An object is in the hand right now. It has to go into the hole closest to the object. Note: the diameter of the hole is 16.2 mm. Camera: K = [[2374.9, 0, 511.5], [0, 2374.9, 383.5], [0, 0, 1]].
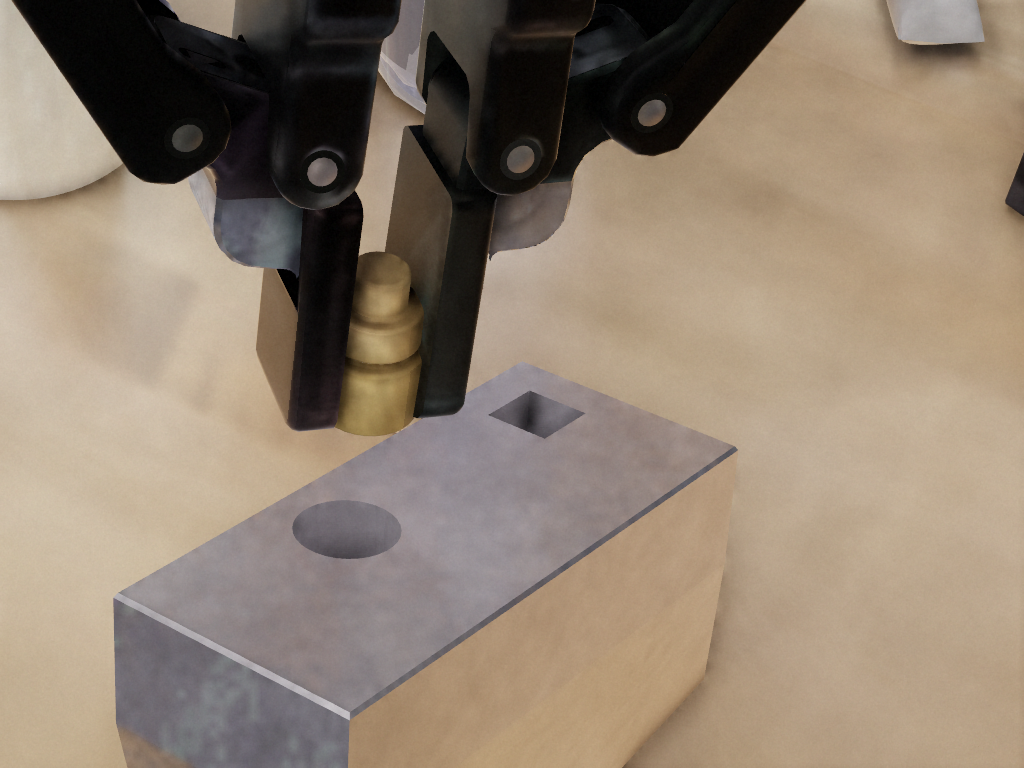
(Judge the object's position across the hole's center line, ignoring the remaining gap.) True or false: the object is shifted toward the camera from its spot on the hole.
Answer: False
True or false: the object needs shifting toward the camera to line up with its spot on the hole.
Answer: True
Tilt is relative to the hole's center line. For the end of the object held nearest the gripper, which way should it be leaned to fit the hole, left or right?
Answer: left
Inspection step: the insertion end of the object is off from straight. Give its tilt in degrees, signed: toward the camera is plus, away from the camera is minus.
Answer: -11°
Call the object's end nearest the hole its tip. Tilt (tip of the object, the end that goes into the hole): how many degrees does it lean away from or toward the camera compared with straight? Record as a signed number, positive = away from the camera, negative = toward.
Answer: 11°
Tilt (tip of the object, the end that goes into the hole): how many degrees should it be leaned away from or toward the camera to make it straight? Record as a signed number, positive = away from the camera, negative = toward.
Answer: -11°
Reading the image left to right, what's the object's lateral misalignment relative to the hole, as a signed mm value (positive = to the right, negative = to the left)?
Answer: +2.0 mm
